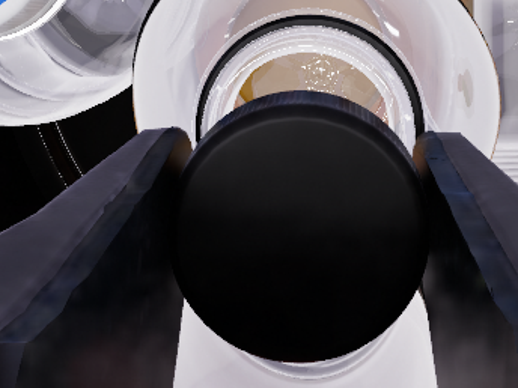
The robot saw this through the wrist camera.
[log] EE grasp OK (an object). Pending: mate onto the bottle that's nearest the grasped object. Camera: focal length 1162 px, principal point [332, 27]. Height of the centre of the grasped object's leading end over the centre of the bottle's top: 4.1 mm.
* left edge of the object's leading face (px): [176, 213]
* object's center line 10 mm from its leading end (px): [298, 233]
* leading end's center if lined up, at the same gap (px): [306, 143]
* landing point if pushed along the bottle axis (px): [301, 207]

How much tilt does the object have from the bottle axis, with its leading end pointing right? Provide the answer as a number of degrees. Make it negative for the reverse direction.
0
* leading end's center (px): [300, 213]
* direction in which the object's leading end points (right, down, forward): [0.00, -0.07, 1.00]

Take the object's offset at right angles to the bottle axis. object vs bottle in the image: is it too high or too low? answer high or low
low

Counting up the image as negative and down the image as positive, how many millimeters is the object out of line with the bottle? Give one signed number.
+8.5 mm
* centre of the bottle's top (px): [306, 139]
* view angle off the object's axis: 13 deg
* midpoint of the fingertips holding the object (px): [299, 117]
